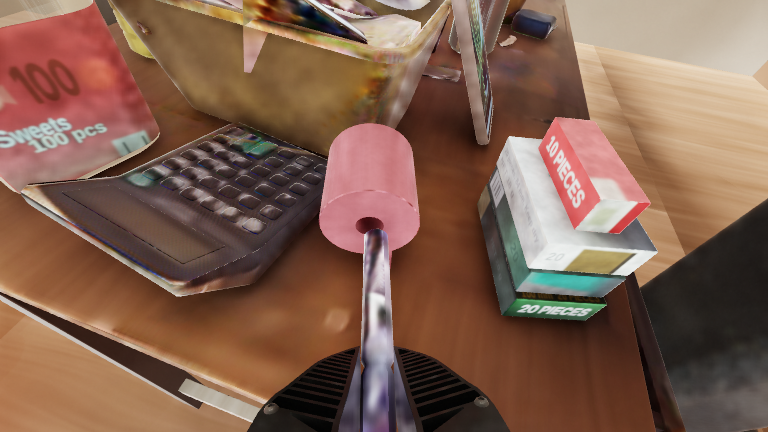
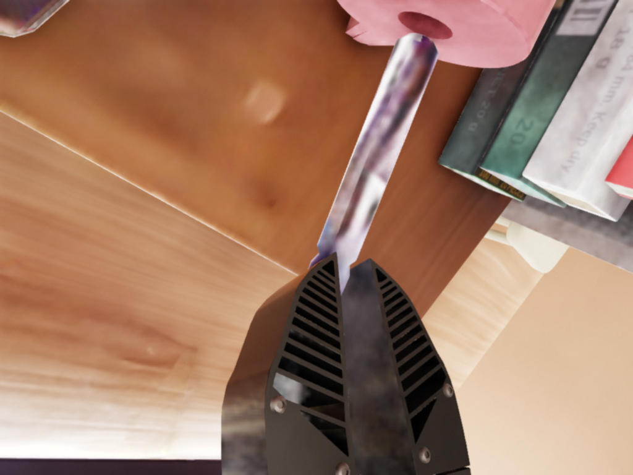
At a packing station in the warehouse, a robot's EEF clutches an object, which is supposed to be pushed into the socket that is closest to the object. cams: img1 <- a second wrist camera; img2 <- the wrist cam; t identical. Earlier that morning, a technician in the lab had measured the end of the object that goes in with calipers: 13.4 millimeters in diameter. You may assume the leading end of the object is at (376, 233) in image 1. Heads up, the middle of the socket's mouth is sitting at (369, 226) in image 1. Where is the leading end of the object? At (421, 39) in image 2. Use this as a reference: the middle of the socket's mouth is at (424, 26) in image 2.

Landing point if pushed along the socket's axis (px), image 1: (376, 230)
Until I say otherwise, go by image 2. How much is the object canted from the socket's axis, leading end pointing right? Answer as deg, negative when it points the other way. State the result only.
-1
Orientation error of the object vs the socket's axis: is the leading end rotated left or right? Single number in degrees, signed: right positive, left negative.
-1
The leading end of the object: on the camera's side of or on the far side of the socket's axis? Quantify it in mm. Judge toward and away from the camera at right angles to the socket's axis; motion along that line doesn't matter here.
5 mm to the far side
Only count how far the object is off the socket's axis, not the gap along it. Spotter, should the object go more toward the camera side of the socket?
Yes
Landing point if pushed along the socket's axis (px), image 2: (423, 32)
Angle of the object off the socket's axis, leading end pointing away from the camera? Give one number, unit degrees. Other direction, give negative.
0
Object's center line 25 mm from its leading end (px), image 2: (387, 124)
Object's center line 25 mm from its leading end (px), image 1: (376, 271)
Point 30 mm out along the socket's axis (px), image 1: (368, 273)
